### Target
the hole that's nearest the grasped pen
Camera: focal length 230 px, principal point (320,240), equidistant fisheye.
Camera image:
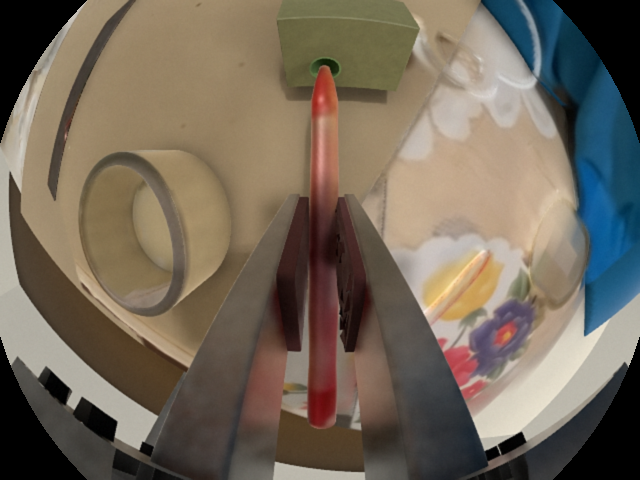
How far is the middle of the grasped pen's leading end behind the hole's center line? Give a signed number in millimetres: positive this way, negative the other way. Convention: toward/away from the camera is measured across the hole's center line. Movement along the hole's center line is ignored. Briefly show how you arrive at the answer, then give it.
Leading end at (324,68), hole at (325,68)
Gap along the axis ≈ 8.0 mm
Pushed straight in, it lands at (324,58)
Its miss has a component of 10.1 px toward the viewer
Scale that way ≈ 1.59 px/mm
Offset = 10.1 / 1.59 = 6.4 mm
=> -6.4
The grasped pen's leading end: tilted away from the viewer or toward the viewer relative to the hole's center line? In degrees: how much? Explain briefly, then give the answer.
Leading end at (324,68)
50 mm back along its center line: (324,173)
If it were straight, that would be at (324,165)
The difference has a component of 9.6 px away from the viewer
At about 1.33 px/mm, that's 9.6 / 1.33 = 7.2 mm
Its back end leans asin(7.2 / 50) = 8° that way, so its leading end points toward the viewer
=> toward, 8°
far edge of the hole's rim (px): (325,78)
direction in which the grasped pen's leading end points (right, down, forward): [0.01, -1.00, 0.02]
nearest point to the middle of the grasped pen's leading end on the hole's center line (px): (325,78)
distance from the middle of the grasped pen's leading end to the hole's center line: 6.4 mm
